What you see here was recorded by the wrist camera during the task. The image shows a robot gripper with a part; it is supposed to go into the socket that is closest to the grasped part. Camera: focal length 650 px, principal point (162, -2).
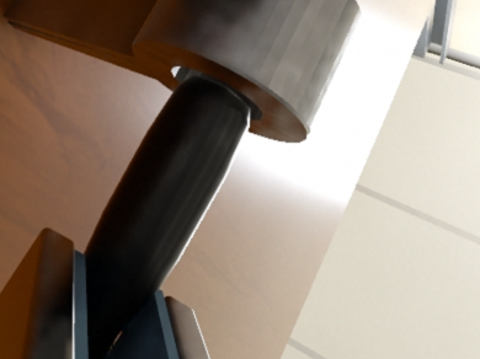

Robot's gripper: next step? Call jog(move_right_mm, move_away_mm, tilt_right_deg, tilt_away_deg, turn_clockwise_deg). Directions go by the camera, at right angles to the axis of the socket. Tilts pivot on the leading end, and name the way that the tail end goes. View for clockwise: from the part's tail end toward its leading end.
jog(-0.6, 13.7, 2, -11, 0)
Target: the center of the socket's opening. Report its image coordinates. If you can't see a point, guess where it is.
(216, 93)
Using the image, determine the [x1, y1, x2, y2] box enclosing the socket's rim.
[171, 66, 263, 120]
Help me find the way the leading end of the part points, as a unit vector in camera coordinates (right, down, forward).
[0.50, -0.85, 0.15]
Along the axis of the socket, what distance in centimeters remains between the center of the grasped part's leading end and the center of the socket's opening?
0.15 cm
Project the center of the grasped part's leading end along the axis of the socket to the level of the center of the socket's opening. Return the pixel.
(228, 78)
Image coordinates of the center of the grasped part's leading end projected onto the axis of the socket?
(212, 100)
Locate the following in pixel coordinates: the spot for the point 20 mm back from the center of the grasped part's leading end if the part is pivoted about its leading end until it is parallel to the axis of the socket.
(170, 188)
